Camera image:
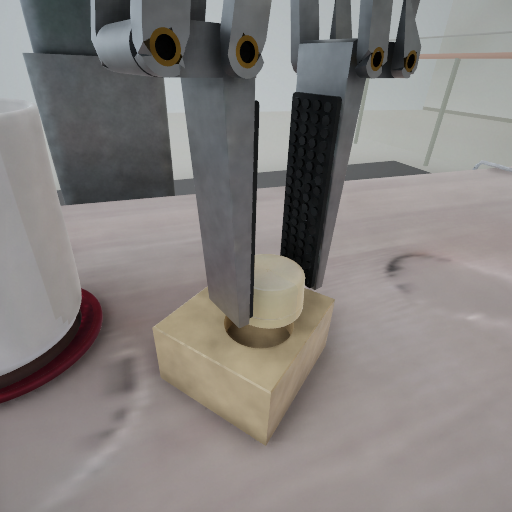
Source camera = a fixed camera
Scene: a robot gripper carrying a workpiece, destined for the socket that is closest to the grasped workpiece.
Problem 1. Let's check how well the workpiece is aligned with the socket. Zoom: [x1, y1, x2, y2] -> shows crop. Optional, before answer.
[210, 220, 350, 360]
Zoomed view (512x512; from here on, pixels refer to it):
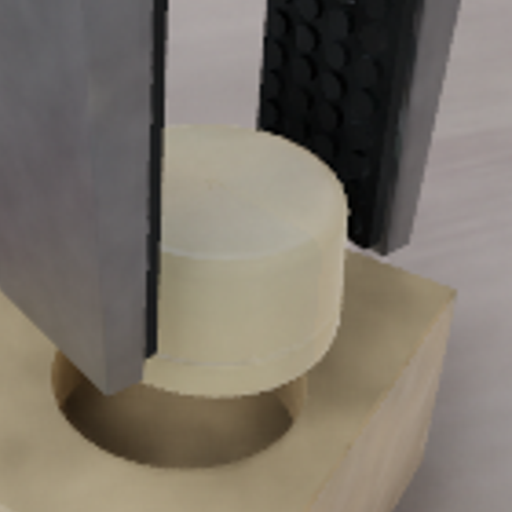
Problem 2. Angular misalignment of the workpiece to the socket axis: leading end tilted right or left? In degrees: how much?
0 degrees
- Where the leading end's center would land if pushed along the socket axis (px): [202, 379]
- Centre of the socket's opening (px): [179, 373]
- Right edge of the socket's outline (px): [306, 382]
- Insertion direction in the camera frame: [-0.04, 0.86, 0.51]
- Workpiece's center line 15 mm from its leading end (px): [214, 200]
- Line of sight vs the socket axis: 48 degrees
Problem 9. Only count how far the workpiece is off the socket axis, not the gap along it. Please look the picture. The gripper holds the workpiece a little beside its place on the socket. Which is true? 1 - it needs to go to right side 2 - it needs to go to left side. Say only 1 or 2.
2
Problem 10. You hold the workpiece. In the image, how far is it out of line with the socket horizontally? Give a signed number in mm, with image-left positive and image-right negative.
-2.9 mm
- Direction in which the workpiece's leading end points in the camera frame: [-0.03, 0.86, 0.51]
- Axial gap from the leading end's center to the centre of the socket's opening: 11.0 mm
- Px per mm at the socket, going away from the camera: 5.6
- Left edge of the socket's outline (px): [52, 364]
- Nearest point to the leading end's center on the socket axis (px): [183, 301]
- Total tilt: 0 degrees
